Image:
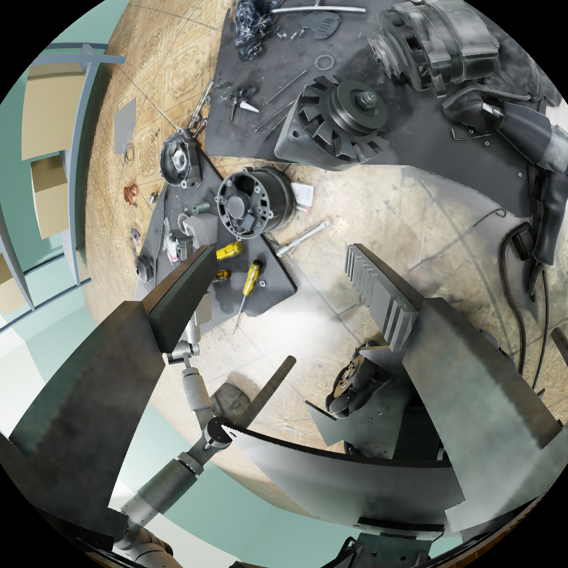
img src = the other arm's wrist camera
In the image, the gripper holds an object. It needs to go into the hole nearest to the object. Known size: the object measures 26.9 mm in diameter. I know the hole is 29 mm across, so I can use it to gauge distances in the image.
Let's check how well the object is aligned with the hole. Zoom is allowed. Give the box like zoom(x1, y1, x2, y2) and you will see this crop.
zoom(130, 190, 230, 290)
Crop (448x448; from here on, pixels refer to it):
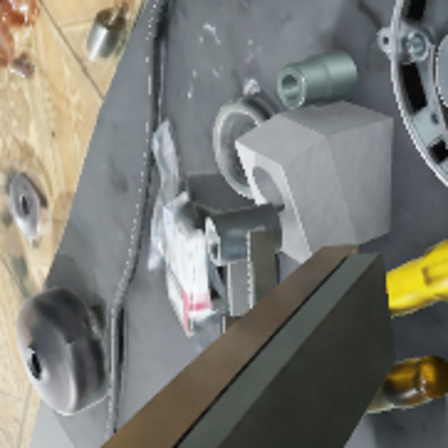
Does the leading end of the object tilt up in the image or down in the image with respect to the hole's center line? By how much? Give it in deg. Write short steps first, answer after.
Leading end at [273, 227]
30 mm back along its center line: [220, 238]
If it were straight, that would be at [229, 258]
The difference has a component of 21.3 px up in the image
At about 1.91 px/mm, that's 21.3 / 1.91 = 11.2 mm
Its rear end leans asin(11.2 / 30) = 22° that way, so its leading end points down in the image
Answer: down, 22 deg
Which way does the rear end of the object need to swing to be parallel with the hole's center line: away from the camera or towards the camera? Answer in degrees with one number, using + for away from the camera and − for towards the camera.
-1
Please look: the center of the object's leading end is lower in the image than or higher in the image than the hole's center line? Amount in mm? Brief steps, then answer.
Leading end at [273, 227], hole at [268, 188]
Gap along the axis ≈ 9.7 mm
Pushed straight in, it lands at [287, 217]
Its miss has a component of 34.9 px down in the image
Scale that way ≈ 1.85 px/mm
Offset = 34.9 / 1.85 = 18.9 mm
Answer: lower, 18.9 mm
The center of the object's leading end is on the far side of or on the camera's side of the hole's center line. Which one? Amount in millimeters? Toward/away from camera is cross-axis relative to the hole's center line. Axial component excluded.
Can't tell exactly from this view: somewhere between 16.0 mm to the camera's side and 0.0 mm. A closer look or another angle would help.
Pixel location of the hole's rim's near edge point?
[275, 183]
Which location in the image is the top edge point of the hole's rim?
[253, 166]
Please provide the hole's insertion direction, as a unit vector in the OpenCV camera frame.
[0.61, -0.61, 0.51]
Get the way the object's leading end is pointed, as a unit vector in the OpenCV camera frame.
[0.76, -0.27, 0.60]
